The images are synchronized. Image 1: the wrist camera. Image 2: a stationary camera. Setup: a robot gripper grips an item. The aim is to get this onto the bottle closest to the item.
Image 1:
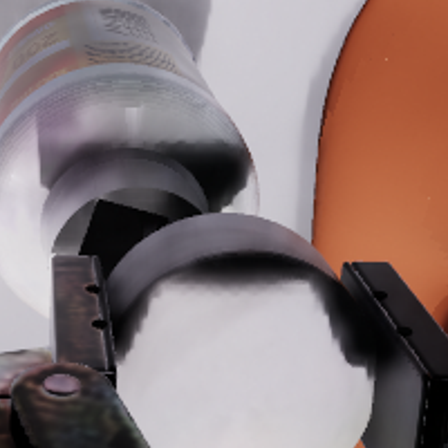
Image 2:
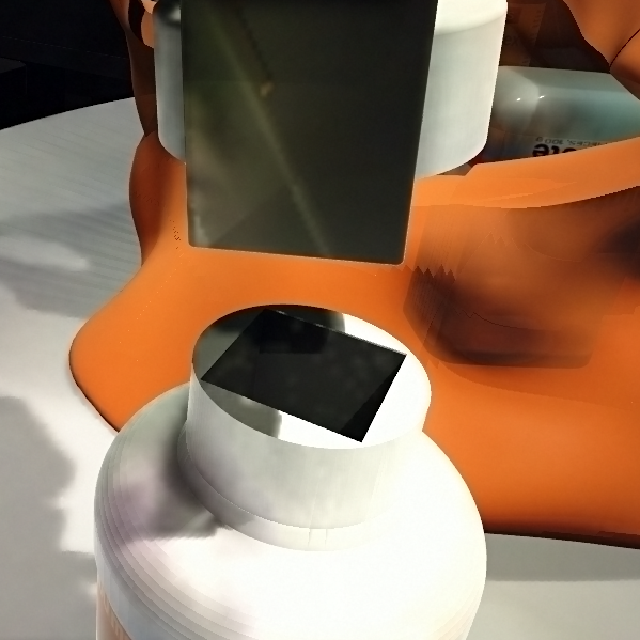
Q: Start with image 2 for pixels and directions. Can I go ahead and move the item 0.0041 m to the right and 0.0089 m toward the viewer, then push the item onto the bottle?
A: No. Swing the item's rear end 6 deg to the right, pivoting on its leading end. Then make that move, and slide it straight on.
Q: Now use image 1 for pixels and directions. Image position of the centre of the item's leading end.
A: (219, 335)
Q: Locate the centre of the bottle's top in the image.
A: (135, 266)
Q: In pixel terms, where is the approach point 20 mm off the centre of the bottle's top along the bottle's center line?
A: (151, 326)
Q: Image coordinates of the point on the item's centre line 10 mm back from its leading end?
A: (232, 366)
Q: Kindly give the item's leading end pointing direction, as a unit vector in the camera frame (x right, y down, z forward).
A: [-0.04, -0.22, 0.98]
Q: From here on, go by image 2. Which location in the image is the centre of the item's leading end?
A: (316, 125)
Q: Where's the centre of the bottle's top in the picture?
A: (309, 366)
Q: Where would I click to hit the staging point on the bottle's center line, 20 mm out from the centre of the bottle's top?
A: (333, 230)
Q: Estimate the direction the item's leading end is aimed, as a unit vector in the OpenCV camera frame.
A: [0.05, 0.88, 0.47]
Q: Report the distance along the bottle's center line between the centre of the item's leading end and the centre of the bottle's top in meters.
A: 0.0296 m
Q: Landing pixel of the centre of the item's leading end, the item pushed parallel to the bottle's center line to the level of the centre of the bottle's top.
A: (285, 325)
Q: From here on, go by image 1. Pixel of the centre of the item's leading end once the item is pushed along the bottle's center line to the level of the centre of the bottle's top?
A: (186, 245)
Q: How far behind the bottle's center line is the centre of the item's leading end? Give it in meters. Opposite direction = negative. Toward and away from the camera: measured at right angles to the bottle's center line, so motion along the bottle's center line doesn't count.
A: -0.0010
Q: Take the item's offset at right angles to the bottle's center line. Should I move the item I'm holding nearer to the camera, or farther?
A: I should move it farther.
